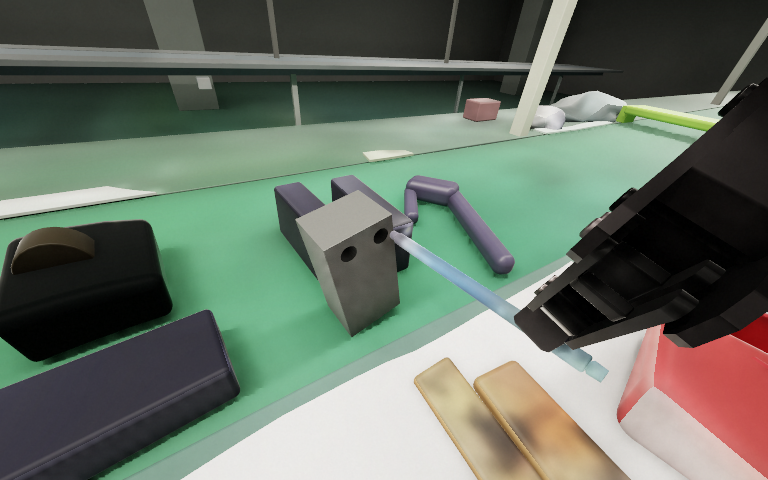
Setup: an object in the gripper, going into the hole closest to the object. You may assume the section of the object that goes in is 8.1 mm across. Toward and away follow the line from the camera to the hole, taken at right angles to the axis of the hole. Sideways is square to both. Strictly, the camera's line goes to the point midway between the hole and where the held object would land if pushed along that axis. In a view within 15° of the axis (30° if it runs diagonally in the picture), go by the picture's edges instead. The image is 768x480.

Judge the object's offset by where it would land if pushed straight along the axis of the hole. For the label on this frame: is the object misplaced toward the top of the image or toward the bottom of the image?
Top
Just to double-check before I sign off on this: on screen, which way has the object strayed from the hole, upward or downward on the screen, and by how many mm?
Upward, 6 mm
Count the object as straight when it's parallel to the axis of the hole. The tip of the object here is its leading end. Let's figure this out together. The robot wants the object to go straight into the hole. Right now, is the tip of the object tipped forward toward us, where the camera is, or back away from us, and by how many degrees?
Back away from us, 5 degrees.
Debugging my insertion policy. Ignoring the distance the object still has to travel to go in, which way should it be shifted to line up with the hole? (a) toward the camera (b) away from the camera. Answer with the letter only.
a
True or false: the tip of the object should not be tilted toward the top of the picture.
False
